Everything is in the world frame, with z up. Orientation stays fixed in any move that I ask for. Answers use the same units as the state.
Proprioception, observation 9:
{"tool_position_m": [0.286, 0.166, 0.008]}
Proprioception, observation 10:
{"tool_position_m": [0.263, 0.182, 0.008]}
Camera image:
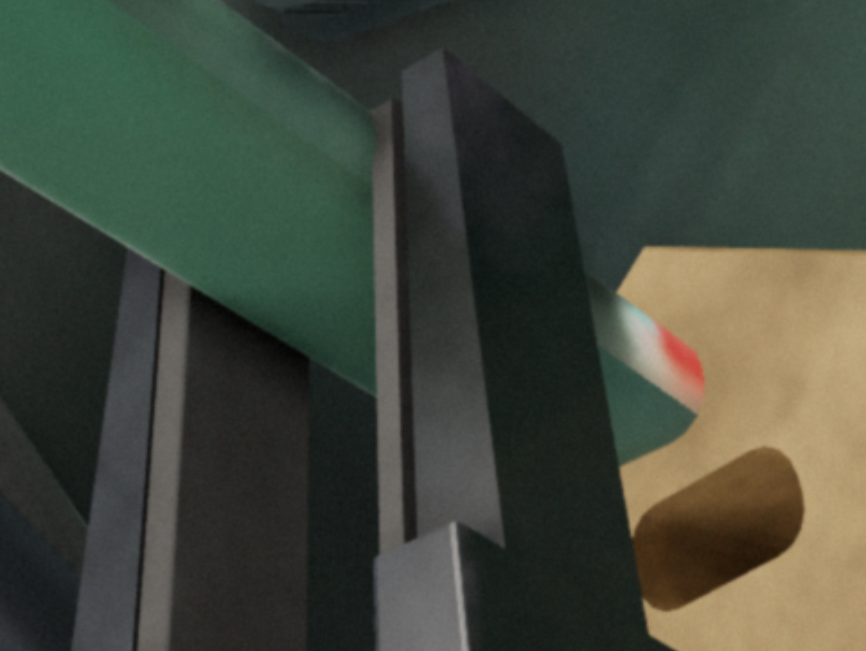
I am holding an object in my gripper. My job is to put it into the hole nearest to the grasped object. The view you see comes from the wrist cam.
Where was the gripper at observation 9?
[0.286, 0.166, 0.008]
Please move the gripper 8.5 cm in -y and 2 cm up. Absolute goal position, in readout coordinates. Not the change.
[0.263, 0.097, 0.028]
